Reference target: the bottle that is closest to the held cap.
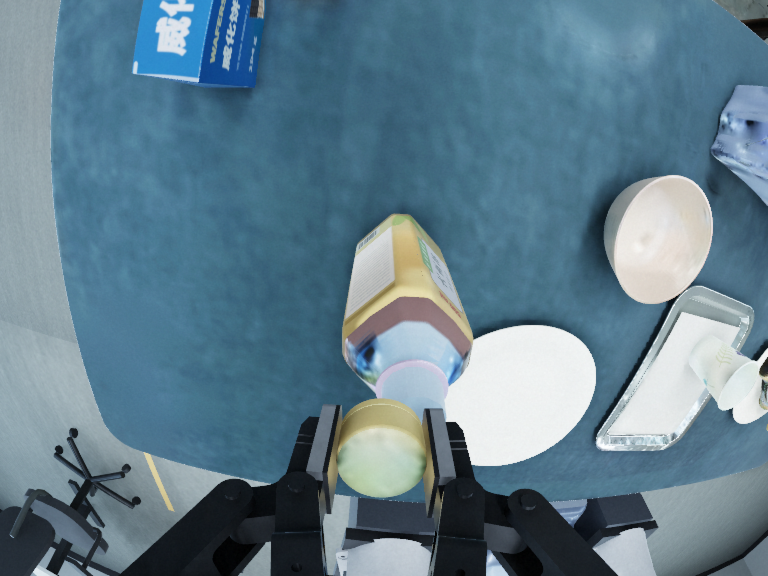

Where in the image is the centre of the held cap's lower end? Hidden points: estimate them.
(381, 434)

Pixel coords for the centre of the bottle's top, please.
(414, 420)

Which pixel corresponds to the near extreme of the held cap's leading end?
(379, 397)

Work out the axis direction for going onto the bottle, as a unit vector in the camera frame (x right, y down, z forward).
[0.01, -0.42, 0.91]

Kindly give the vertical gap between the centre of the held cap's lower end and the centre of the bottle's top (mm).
13.2

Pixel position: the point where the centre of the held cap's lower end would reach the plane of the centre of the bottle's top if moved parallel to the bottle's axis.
(381, 411)

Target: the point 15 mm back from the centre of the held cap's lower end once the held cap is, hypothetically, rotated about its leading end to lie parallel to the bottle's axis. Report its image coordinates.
(380, 463)

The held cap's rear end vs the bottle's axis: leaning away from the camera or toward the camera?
Toward

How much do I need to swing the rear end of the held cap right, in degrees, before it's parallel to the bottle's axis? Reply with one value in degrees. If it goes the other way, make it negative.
-1

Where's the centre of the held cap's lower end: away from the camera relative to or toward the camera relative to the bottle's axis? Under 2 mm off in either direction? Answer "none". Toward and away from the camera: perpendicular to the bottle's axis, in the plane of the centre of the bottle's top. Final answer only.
Toward

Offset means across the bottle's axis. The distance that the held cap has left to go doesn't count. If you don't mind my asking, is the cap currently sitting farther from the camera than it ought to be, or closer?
closer
